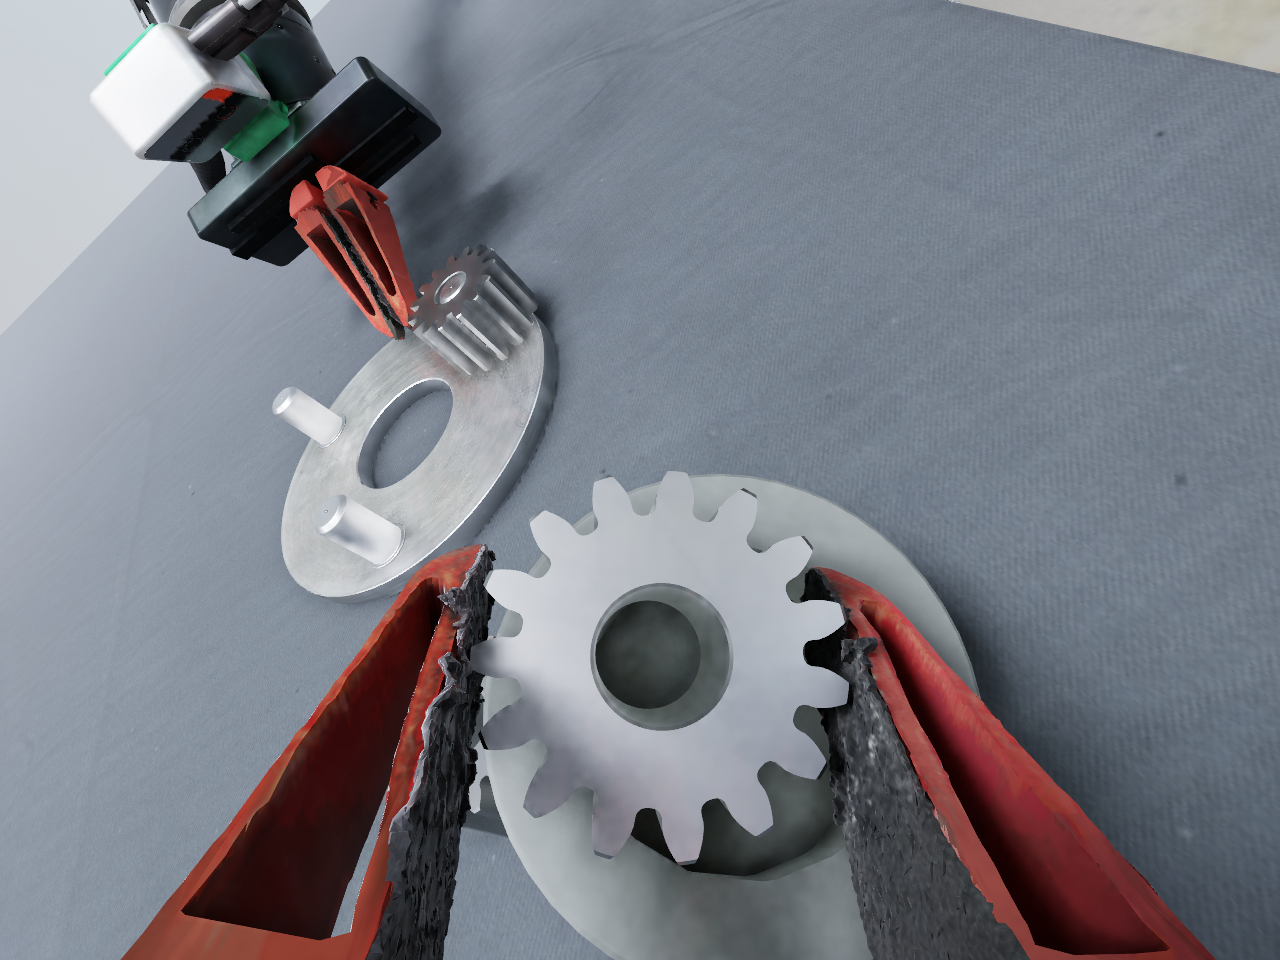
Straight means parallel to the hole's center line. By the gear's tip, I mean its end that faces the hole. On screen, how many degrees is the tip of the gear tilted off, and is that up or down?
13°, up
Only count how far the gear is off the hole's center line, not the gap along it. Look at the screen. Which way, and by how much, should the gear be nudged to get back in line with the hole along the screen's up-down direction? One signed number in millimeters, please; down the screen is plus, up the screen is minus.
+5 mm
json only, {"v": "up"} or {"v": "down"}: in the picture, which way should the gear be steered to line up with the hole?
{"v": "down"}
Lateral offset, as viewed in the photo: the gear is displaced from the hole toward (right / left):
Left
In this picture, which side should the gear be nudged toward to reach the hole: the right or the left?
It should be nudged toward the right.
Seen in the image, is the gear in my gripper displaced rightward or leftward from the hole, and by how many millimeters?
Leftward, 13 mm
